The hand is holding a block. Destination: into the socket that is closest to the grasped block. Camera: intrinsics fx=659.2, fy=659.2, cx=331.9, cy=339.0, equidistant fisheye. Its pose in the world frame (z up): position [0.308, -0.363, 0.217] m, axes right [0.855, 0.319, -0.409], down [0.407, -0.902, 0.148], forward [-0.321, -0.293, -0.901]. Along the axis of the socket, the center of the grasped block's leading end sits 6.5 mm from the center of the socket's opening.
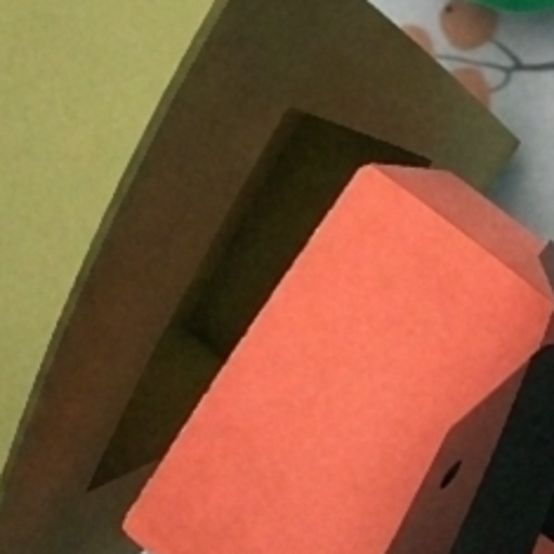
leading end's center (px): (302, 323)
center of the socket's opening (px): (278, 304)
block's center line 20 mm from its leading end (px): (387, 393)
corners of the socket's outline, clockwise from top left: (288, 106), (433, 160), (274, 404), (84, 494)
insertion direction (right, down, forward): [-0.75, -0.61, 0.24]
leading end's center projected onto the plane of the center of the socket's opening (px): (276, 302)
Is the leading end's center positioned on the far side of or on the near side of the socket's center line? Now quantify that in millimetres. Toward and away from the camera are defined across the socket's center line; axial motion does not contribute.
1.9 mm to the near side
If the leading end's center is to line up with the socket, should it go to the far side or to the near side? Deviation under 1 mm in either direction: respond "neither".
far side
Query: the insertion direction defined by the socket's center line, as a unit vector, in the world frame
[-0.97, 0.24, 0.00]
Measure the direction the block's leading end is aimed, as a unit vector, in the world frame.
[-0.95, 0.29, 0.13]
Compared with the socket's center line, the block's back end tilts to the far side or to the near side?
far side
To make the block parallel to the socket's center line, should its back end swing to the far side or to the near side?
near side
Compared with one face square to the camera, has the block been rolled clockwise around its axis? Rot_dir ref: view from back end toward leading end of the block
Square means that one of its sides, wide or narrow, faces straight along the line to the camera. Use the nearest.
no
